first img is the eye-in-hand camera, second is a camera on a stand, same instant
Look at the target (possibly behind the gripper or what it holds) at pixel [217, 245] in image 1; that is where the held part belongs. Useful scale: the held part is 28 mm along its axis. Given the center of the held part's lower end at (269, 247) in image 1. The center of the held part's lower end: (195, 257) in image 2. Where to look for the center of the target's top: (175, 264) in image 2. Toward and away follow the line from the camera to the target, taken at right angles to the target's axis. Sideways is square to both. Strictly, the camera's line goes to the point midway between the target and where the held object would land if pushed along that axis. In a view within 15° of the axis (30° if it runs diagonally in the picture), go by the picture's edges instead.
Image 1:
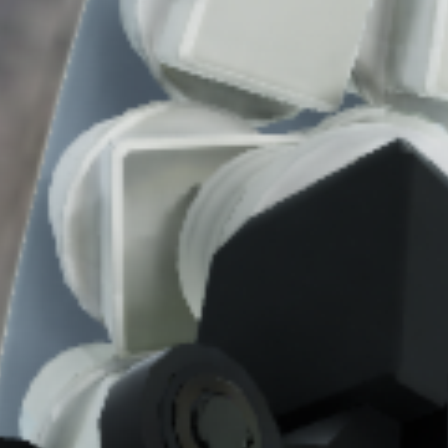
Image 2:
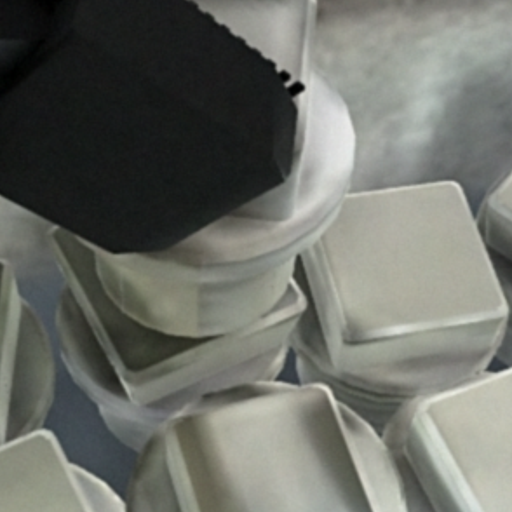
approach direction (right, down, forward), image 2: [-0.10, 0.53, 0.84]

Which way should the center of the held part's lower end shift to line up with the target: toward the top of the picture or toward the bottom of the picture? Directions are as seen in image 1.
down

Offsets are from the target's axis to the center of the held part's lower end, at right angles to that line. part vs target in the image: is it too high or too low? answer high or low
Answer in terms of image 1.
high
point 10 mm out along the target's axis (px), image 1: (263, 269)
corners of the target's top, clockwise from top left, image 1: (114, 141), (315, 133), (308, 336), (117, 365)

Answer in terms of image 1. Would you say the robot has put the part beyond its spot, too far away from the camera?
Yes

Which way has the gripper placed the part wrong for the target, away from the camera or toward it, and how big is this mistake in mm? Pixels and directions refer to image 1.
Away from the camera, 2.5 mm.
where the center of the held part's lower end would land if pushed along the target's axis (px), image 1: (246, 236)
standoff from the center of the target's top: 5.0 mm
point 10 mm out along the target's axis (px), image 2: (175, 206)
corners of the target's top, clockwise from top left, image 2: (39, 226), (219, 159), (313, 303), (125, 385)
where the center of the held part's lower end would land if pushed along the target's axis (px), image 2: (195, 285)
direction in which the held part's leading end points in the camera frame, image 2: [-0.10, 0.53, 0.84]
